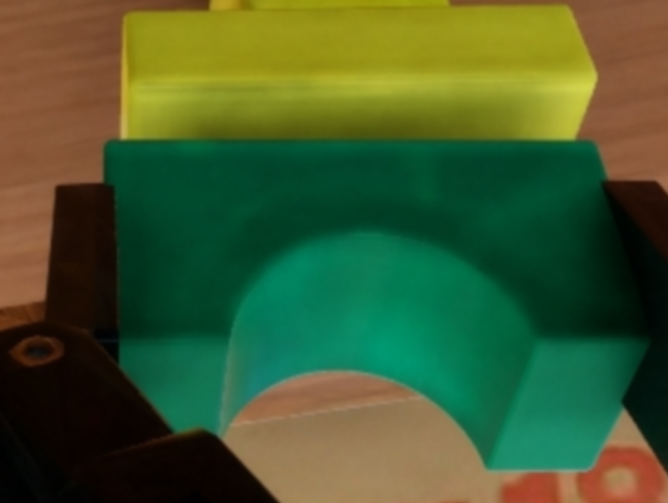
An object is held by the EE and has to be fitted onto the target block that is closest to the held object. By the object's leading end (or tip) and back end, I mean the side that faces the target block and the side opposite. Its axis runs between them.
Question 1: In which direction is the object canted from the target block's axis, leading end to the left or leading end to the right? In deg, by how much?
Right, 2 degrees
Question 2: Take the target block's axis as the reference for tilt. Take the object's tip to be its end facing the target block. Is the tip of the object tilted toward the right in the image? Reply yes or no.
yes
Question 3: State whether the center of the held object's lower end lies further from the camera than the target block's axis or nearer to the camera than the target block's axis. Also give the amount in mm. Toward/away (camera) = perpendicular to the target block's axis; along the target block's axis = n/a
Further, 0.3 mm
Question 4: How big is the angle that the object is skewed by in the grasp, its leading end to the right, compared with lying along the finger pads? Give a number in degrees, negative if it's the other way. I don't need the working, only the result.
0
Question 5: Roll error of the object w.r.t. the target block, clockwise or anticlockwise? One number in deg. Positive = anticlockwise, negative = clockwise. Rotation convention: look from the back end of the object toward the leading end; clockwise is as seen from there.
0
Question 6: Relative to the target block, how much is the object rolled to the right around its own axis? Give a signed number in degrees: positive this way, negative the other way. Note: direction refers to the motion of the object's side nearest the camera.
0
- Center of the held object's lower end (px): (336, 211)
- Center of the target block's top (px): (351, 157)
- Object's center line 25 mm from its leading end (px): (361, 376)
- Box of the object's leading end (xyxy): [102, 135, 597, 279]
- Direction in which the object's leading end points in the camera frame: [-0.02, -0.73, 0.69]
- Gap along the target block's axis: 8.3 mm
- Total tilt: 2 degrees
